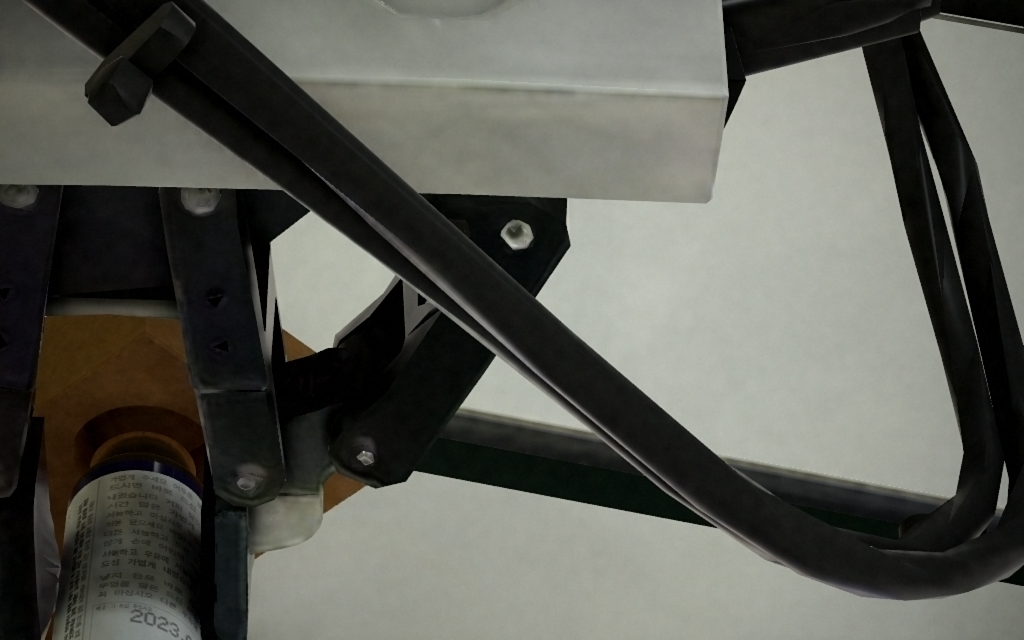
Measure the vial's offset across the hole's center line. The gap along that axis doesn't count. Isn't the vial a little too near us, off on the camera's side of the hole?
Yes
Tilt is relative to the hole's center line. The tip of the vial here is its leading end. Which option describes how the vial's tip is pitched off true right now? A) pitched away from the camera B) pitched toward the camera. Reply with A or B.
A
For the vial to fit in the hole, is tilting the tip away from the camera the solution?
No
